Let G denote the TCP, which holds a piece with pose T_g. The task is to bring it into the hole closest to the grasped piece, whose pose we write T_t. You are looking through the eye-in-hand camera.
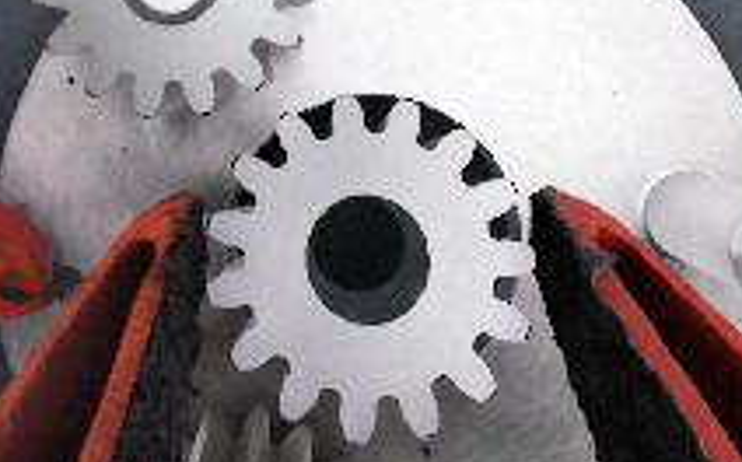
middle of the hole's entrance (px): [372, 240]
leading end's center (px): [358, 242]
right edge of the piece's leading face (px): [490, 244]
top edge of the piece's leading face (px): [355, 110]
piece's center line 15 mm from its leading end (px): [363, 250]
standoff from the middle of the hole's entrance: 8 mm
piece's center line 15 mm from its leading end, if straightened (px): [365, 270]
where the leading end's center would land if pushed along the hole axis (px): [354, 229]
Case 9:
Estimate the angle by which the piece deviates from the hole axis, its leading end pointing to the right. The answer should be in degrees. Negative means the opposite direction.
1
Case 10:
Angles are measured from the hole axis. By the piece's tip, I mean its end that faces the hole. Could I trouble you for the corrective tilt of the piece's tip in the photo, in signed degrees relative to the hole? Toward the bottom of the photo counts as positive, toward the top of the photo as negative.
-10°
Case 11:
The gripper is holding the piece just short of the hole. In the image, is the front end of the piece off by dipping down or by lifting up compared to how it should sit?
down
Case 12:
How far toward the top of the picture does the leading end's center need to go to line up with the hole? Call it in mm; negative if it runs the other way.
-2
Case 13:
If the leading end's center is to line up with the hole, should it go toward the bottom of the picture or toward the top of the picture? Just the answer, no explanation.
down
